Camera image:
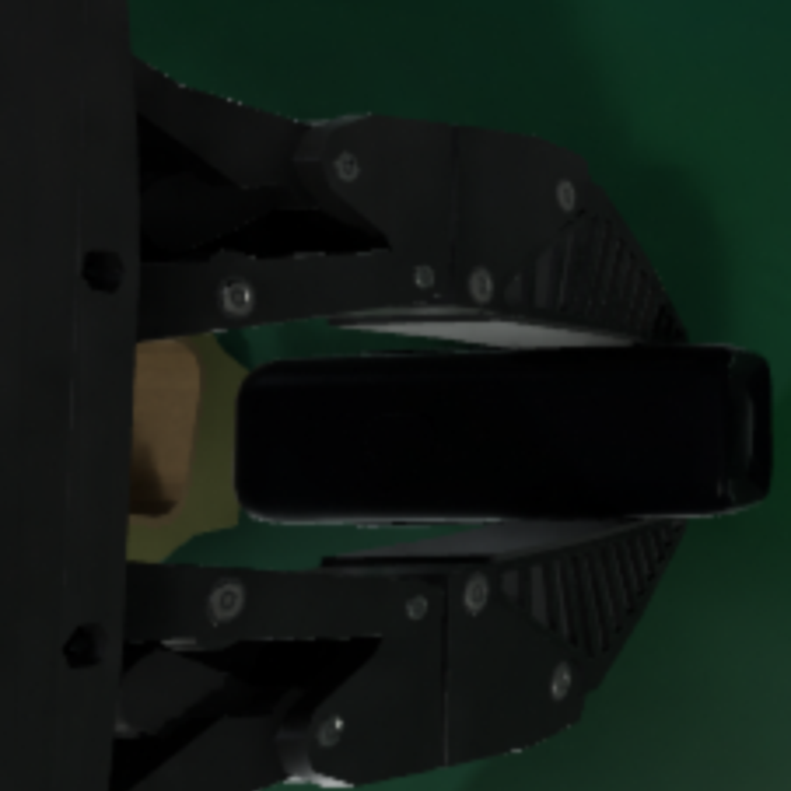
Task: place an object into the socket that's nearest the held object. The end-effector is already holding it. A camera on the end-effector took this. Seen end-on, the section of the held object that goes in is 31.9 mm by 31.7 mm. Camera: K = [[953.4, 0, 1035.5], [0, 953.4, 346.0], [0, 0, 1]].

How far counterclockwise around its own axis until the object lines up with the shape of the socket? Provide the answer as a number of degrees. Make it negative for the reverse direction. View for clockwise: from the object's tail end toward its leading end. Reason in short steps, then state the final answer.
Across its leading end, its midline runs from x=289, y=510 to x=294, y=370
Matched to the socket, that would run from x=279, y=510 to x=304, y=371
So it's rolled about 10° counterclockwise
Final answer: -10

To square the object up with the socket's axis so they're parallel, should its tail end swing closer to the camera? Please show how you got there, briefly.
If it were straight, the object would be seen about 67° from end-on
It's seen about 47° from end-on
Its tail end leans 67 - 47 = 20° closer to the camera, so its leading end points farther from the camera
Final answer: no

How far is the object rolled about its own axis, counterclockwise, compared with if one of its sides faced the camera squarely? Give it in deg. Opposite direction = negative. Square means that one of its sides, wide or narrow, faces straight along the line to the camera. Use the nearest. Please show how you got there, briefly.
Across its leading end, its midline runs from x=289, y=510 to x=294, y=370
Square to the camera, that would run from x=289, y=510 to x=294, y=370
So it's rolled about 0°
Final answer: 0

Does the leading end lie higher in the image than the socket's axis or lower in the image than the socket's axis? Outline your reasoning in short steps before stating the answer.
Leading end at x=292, y=439, socket at x=138, y=420
Gap along the axis ≈ 25.6 mm
Pushed straight in, it lands at x=138, y=442
Its miss has a component of 22.0 px down in the image
Scale that way ≈ 5.18 px/mm
Offset = 22.0 / 5.18 = 4.2 mm
Final answer: lower

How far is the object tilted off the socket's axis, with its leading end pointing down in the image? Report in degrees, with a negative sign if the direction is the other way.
1

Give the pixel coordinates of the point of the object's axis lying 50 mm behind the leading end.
x=528, y=433

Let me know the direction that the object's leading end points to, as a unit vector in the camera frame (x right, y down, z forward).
[-1.00, 0.03, 0.09]

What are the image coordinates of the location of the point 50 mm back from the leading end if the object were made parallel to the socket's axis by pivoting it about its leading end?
x=564, y=434
